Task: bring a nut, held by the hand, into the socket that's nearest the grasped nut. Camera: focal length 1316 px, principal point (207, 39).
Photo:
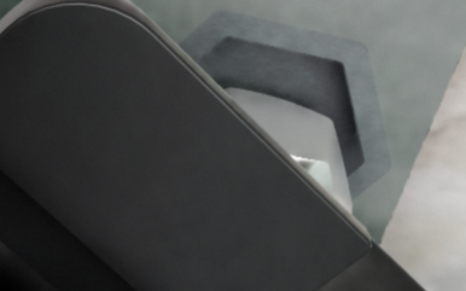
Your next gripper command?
Tilt the nut's back end 10 degrees to the right, pivoting on its leading end. Move the nut 2.4 mm nearer to the camera. Then guide it straight in.
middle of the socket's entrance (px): (253, 138)
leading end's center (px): (254, 169)
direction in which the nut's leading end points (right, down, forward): [0.13, -0.48, 0.87]
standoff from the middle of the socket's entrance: 3.7 mm
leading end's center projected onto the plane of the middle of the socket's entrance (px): (251, 153)
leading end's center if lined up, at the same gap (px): (255, 153)
